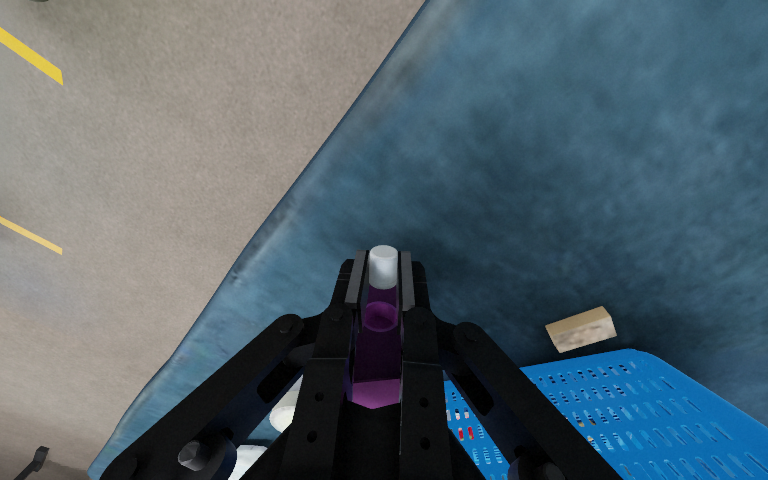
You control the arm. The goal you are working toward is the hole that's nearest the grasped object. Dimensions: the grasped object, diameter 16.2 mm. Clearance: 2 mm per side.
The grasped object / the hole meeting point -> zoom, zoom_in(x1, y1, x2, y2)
zoom_in(290, 220, 430, 360)
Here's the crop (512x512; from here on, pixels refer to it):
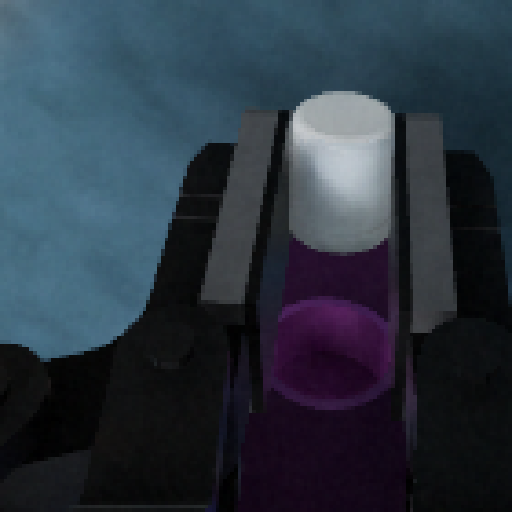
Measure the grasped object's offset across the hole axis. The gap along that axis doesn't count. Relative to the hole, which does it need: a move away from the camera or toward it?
toward
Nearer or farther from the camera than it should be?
farther
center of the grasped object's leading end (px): [339, 219]
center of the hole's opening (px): [328, 349]
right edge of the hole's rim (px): [390, 354]
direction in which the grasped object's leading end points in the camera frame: [-0.04, 0.88, 0.48]
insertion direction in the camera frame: [-0.06, 0.87, 0.49]
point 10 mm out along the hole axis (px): [332, 304]
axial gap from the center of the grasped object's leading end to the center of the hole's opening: 24.9 mm
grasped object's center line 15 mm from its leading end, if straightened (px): [346, 137]
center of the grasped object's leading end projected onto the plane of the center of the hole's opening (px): [330, 338]
